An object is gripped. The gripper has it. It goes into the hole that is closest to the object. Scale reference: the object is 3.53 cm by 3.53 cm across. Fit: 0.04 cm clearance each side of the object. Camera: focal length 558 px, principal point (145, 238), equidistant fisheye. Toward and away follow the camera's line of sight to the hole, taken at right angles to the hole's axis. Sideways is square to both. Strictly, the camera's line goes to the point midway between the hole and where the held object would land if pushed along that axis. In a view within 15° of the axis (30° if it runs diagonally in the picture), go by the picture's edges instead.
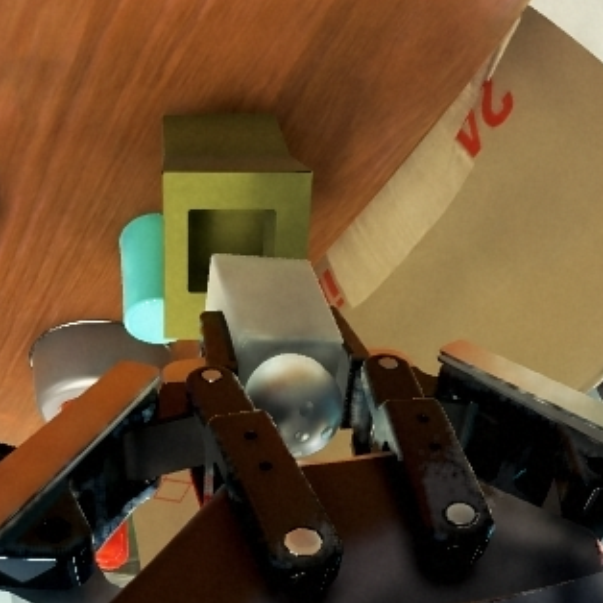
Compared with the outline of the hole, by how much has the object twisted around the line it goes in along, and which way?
Clockwise, 5°.
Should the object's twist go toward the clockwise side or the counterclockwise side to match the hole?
counterclockwise
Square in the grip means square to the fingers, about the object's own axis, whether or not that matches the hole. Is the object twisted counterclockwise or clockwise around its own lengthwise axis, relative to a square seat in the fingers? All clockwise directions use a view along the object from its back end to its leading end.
Clockwise
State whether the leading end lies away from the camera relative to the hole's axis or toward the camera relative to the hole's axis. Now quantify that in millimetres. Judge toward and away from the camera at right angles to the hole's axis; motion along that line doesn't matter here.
8.9 mm away
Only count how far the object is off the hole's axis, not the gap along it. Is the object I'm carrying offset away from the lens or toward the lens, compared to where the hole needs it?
It's offset away from the lens.
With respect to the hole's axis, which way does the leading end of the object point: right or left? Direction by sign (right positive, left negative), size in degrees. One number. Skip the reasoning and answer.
-1
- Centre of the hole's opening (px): (231, 251)
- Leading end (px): (254, 302)
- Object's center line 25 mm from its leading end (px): (266, 333)
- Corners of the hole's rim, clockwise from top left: (187, 209), (276, 209), (272, 292), (187, 292)
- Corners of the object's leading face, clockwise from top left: (211, 252), (309, 259), (294, 348), (200, 343)
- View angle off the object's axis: 25 degrees
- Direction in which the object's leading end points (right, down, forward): [0.03, -0.29, 0.96]
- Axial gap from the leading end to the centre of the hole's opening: 35.7 mm
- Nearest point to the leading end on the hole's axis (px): (241, 282)
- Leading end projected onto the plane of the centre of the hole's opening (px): (243, 269)
